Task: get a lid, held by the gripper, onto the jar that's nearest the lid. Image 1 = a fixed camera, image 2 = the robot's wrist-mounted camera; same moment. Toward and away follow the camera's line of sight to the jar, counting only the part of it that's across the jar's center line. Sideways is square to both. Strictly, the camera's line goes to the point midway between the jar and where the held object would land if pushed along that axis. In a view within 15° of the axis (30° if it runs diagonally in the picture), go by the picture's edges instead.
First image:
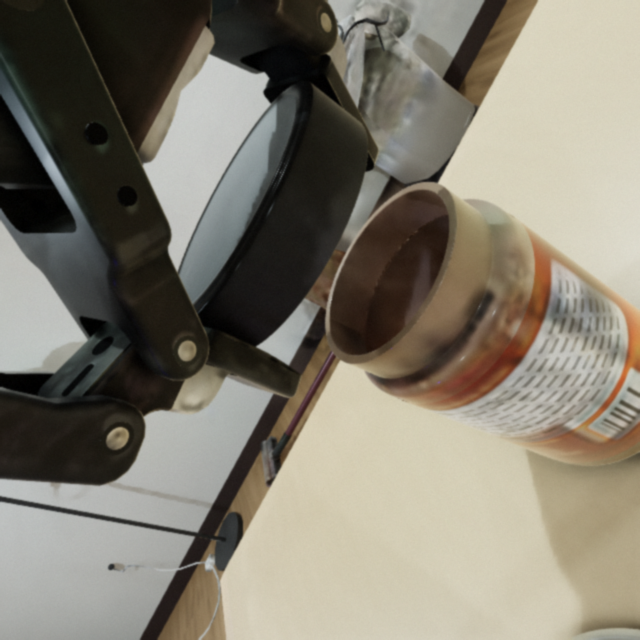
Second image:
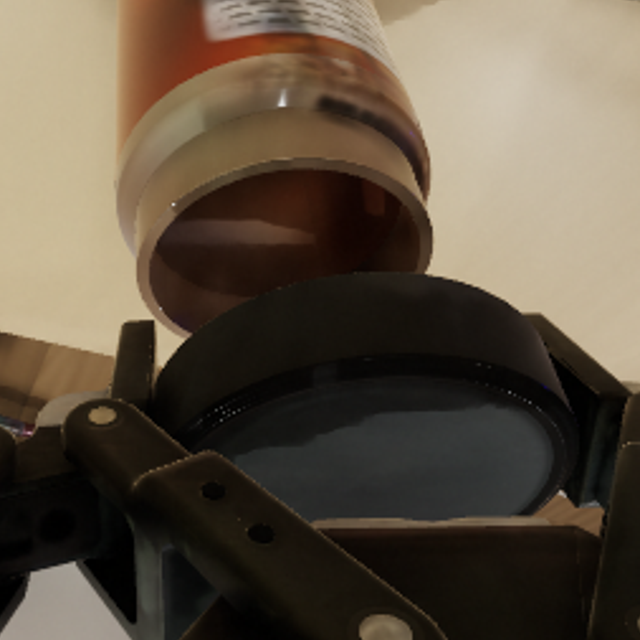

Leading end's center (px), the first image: (282,235)
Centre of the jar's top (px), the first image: (379,271)
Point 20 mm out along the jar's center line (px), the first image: (331,244)
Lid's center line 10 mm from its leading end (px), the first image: (252,218)
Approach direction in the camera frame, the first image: [0.83, 0.37, 0.41]
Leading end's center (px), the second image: (343,407)
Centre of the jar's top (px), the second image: (283,271)
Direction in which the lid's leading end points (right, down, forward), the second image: [-0.02, -0.72, 0.69]
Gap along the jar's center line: 37.0 mm
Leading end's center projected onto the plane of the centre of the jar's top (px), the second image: (313,263)
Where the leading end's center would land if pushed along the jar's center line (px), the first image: (379,287)
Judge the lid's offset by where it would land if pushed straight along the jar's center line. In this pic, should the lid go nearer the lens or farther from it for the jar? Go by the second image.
Farther
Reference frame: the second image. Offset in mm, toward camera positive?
1.0 mm
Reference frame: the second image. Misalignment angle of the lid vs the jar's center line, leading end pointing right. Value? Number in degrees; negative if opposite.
0
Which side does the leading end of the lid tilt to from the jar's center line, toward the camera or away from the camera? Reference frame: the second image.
Away
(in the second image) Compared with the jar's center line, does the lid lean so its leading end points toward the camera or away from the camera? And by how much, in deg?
4° away
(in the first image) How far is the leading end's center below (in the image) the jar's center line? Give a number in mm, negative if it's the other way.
+4.6
